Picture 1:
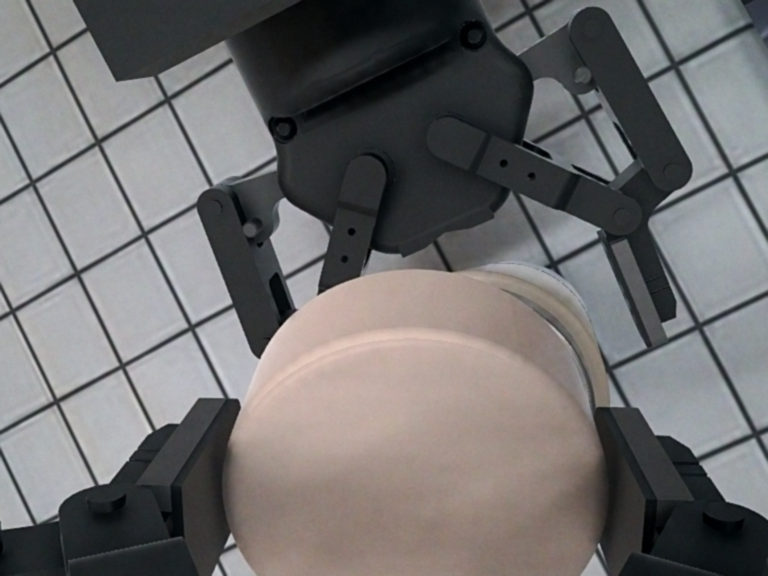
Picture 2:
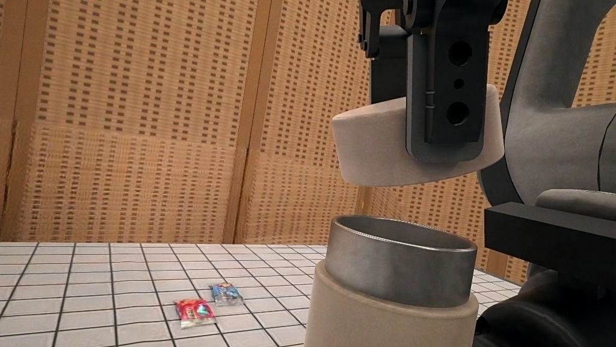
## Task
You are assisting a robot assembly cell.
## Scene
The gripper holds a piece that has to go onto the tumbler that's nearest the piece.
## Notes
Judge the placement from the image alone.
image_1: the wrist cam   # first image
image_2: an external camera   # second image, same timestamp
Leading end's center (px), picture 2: (417, 162)
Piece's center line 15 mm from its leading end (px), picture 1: (414, 469)
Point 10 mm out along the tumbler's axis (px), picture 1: (458, 427)
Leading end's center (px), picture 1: (416, 422)
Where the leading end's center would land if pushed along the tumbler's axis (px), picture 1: (438, 397)

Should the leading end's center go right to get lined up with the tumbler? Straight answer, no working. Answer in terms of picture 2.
No

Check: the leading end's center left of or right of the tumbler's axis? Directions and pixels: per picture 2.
Right
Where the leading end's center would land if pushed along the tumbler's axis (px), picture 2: (407, 228)
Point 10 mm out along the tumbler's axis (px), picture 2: (405, 204)
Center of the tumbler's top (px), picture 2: (401, 229)
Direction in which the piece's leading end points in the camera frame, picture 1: [0.05, -0.41, 0.91]

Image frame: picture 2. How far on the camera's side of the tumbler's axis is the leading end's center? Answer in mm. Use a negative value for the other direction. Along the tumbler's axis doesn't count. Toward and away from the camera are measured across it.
-7.0

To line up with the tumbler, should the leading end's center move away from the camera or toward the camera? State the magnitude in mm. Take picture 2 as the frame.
7.0 mm toward

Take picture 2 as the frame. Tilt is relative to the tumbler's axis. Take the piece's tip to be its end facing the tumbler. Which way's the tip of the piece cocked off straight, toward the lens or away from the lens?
Away

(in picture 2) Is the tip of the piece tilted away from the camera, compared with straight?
Yes
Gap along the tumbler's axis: 27.4 mm
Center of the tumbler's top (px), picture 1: (464, 417)

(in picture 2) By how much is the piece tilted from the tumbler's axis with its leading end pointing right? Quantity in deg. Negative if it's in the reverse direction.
17

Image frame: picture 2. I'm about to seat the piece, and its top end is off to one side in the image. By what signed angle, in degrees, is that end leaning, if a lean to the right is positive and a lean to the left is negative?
-17°

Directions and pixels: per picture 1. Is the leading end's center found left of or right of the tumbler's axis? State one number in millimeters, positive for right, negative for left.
-5.9

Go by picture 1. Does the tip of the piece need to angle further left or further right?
Further right

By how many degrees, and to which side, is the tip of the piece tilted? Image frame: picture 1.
8° to the left
